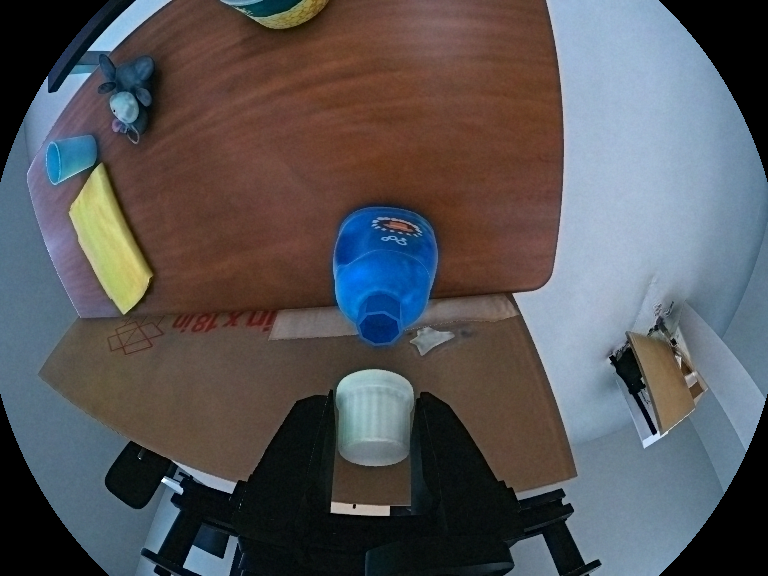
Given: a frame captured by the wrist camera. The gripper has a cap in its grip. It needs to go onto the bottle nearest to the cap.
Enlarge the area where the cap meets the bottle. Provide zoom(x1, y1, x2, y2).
zoom(220, 270, 460, 510)
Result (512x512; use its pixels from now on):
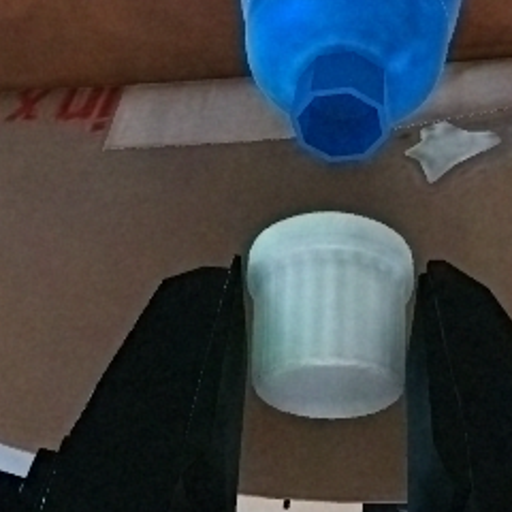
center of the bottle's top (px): (340, 126)
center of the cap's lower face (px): (330, 260)
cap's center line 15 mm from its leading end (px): (329, 341)
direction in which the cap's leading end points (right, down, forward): [-0.01, -0.53, 0.85]
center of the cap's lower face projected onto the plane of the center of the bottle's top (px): (343, 124)

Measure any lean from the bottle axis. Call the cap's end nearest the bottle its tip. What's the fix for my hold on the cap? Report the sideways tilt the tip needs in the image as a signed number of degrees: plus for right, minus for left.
4°

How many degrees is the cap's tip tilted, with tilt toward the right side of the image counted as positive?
-4°

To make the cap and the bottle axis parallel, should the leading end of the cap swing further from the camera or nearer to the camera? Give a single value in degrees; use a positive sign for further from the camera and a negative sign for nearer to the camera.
0

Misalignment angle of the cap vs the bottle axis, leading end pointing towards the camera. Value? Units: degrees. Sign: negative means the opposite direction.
0
